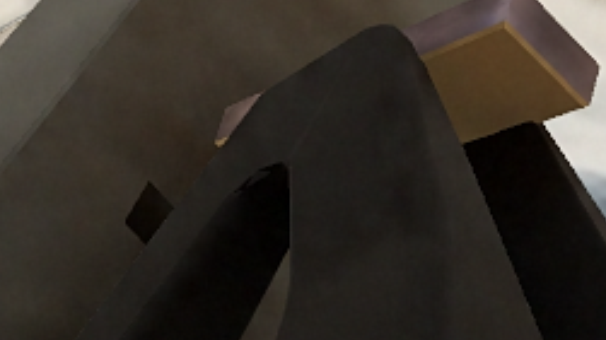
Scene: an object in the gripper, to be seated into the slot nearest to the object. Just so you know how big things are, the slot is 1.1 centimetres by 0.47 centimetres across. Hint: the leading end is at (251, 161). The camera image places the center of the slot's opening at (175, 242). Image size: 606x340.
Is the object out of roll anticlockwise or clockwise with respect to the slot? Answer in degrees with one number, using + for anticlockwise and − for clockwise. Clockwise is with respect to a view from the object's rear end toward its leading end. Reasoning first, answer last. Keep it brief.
Across its leading end, its midline runs from (210, 128) to (289, 192)
Matched to the slot, that would run from (214, 122) to (287, 198)
So it's rolled about 8° anticlockwise
So: 8
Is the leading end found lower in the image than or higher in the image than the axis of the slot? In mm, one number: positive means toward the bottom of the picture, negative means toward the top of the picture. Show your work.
Leading end at (251, 161), slot at (175, 242)
Gap along the axis ≈ 3.9 mm
Pushed straight in, it lands at (222, 166)
Its miss has a component of 66.3 px toward the top of the picture
Scale that way ≈ 11.1 px/mm
Offset = 66.3 / 11.1 = 6.0 mm
So: -6.0
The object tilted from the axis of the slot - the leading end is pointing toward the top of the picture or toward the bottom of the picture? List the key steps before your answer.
Leading end at (251, 161)
30 mm back along its center line: (512, 66)
If it were straight, that would be at (522, 106)
The difference has a component of 41.0 px toward the top of the picture
At about 13.46 px/mm, that's 41.0 / 13.46 = 3.0 mm
Its rear end leans asin(3.0 / 30) = 6° that way, so its leading end points toward the bottom of the picture
So: Down
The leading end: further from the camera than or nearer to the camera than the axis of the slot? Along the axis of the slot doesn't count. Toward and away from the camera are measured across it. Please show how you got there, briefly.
Leading end at (251, 161), slot at (175, 242)
Gap along the axis ≈ 3.9 mm
Pushed straight in, it lands at (222, 166)
Its miss has a component of 59.4 px further from the camera
Scale that way ≈ 8.56 px/mm
Offset = 59.4 / 8.56 = 6.9 mm
So: Further
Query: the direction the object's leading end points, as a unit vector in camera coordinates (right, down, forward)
[-0.70, 0.26, 0.66]
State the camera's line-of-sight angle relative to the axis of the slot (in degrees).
39 degrees
